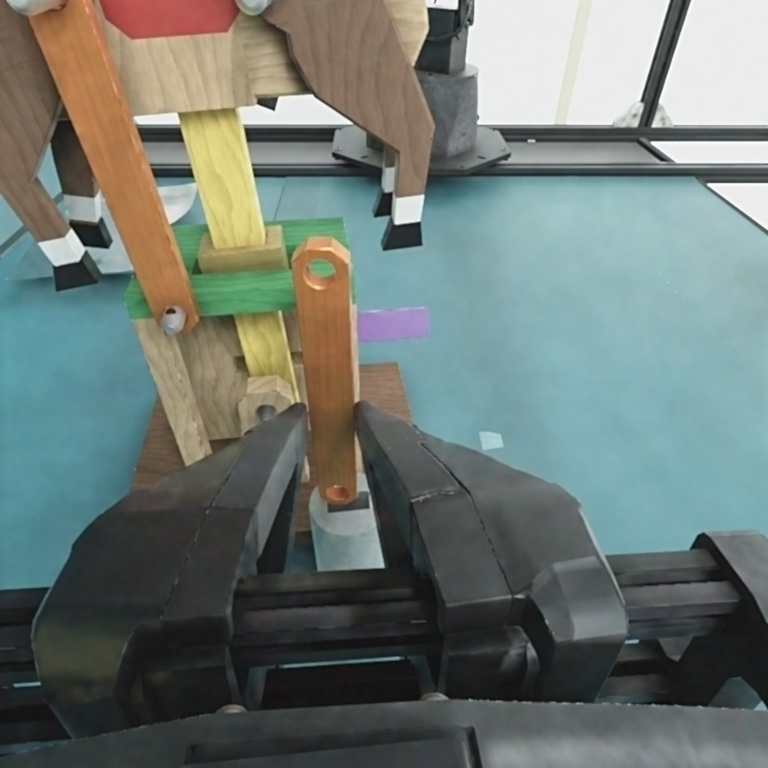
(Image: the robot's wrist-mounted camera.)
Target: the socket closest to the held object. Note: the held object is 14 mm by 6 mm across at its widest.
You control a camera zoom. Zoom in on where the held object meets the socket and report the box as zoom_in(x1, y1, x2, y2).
zoom_in(240, 390, 400, 550)
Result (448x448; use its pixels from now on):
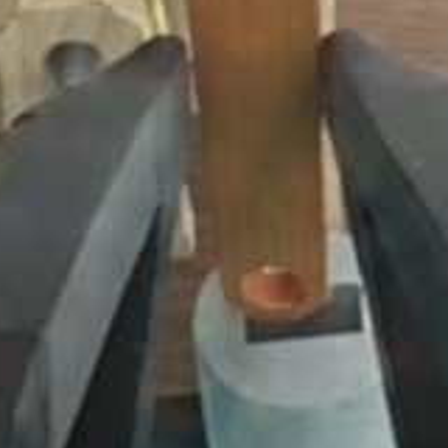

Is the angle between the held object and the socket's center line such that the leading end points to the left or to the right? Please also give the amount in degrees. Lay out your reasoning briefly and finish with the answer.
Leading end at x=278, y=302
50 mm back along its center line: x=257, y=35
If it were straight, that would be at x=256, y=28
The difference has a component of 1.0 px to the right
At about 9.01 px/mm, that's 1.0 / 9.01 = 0.1 mm
Its rear end leans asin(0.1 / 50) = 0° that way
So: 0 degrees

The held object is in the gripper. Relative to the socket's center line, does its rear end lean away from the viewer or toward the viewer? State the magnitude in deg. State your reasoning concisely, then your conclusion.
If it were straight, the held object would be seen about 37° from end-on
It's seen about 36° from end-on
Its rear end leans 37 - 36 = 1° toward the viewer, so its leading end points away from the viewer
So: 1 degree toward

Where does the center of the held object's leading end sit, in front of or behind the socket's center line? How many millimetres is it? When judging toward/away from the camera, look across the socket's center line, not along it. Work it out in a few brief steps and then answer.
Leading end at x=278, y=302, socket at x=301, y=312
Gap along the axis ≈ 3.2 mm
Pushed straight in, it lands at x=279, y=316
Its miss has a component of 1.7 px toward the viewer
Scale that way ≈ 6.06 px/mm
Offset = 1.7 / 6.06 = 0.3 mm
So: 0.3 mm in front

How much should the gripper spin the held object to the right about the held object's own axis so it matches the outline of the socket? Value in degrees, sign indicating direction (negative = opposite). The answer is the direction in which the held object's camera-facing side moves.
8

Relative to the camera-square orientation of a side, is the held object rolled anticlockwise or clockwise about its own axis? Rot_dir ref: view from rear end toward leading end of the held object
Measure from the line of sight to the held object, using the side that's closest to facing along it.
clockwise

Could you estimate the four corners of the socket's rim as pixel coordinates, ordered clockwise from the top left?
x=239, y=293, x=359, y=281, x=365, y=332, x=242, y=345

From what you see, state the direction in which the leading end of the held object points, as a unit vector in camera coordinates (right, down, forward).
[-0.01, 0.74, 0.67]

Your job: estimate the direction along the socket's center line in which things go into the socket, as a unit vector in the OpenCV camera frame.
[-0.01, 0.76, 0.66]
